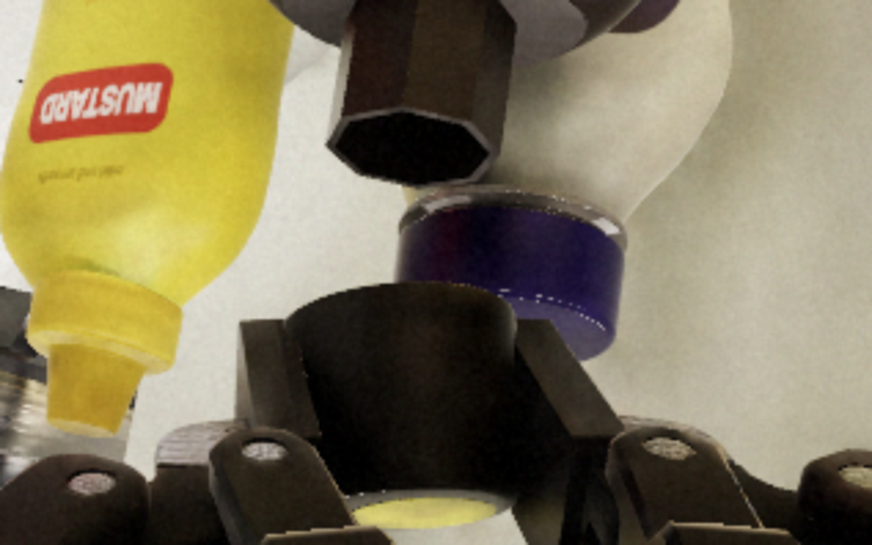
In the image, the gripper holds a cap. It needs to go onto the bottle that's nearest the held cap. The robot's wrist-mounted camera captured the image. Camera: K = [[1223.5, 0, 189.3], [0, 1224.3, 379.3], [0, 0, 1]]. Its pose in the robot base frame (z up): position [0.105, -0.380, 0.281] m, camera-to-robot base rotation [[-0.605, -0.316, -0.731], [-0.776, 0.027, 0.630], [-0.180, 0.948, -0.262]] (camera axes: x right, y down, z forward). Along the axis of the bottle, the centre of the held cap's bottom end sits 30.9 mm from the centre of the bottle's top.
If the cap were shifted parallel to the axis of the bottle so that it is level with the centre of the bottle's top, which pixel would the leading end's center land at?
(424, 125)

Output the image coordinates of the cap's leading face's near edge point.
(402, 280)

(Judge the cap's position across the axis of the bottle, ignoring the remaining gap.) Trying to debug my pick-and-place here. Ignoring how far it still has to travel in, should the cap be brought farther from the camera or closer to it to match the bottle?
Farther

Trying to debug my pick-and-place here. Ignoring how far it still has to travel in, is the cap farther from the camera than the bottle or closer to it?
Closer

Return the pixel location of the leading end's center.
(395, 324)

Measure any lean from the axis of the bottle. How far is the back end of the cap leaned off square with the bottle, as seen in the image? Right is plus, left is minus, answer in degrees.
11°

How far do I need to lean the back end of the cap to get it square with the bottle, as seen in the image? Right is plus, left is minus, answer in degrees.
-11°

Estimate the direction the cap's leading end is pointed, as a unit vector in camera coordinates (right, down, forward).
[-0.01, -0.95, 0.31]

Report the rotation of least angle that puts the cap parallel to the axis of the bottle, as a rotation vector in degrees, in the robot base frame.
[-10, 5, 0]

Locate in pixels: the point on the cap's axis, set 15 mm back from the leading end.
(402, 429)

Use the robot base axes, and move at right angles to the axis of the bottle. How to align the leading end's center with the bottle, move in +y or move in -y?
+y

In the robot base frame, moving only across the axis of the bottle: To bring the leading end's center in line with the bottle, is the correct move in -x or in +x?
-x

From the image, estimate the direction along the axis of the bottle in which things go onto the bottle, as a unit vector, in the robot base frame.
[0.00, 0.00, -1.00]

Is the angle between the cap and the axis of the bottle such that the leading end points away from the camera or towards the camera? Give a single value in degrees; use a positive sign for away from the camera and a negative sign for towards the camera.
1

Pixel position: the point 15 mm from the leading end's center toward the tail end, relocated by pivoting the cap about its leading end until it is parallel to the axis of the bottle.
(380, 428)

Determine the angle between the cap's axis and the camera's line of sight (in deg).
70

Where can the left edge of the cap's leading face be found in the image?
(280, 330)
